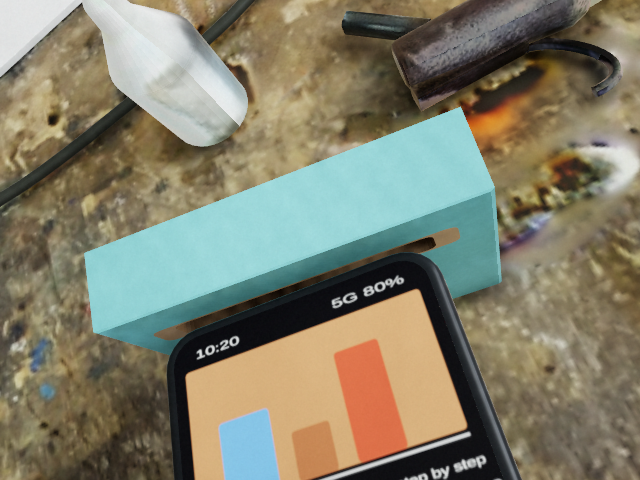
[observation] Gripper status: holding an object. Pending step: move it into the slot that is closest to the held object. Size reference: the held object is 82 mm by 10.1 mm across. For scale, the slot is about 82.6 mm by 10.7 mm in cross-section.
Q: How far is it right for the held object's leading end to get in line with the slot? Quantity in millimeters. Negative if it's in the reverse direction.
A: 2.8
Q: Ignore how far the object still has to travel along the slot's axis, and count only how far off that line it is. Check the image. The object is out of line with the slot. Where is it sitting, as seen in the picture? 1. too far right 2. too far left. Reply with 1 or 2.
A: 2
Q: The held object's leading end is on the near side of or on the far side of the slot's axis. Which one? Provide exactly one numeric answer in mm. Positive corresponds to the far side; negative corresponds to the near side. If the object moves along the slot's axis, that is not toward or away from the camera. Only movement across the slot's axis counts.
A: -7.9
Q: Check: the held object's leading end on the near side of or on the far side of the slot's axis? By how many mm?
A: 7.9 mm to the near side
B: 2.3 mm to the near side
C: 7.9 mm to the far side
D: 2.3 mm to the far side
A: A
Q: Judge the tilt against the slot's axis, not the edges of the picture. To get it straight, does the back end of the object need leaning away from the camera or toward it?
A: Away from the camera
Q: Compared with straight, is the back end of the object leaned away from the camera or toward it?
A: Toward the camera
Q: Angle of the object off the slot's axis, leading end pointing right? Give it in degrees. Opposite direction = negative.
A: 2
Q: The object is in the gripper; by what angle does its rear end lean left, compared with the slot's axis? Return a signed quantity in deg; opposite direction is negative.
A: 2
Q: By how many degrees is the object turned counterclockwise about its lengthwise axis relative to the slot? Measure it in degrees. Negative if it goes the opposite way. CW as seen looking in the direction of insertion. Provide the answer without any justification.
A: 1
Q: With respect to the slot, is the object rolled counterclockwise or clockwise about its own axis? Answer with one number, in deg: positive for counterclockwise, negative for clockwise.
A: 1
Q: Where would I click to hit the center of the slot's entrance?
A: (303, 287)
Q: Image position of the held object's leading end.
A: (295, 297)
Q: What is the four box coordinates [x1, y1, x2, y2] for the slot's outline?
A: [176, 238, 434, 332]
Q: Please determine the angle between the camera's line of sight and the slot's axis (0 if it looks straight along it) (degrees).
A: 71°
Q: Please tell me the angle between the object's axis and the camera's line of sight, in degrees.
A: 60°
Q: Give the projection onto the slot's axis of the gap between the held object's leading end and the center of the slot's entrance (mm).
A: 5.1 mm
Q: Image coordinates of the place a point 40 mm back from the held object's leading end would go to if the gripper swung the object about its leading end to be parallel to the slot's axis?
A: (332, 439)
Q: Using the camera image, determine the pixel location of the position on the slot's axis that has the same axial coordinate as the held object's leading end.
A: (307, 303)
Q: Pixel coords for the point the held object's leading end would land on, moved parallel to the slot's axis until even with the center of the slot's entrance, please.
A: (291, 281)
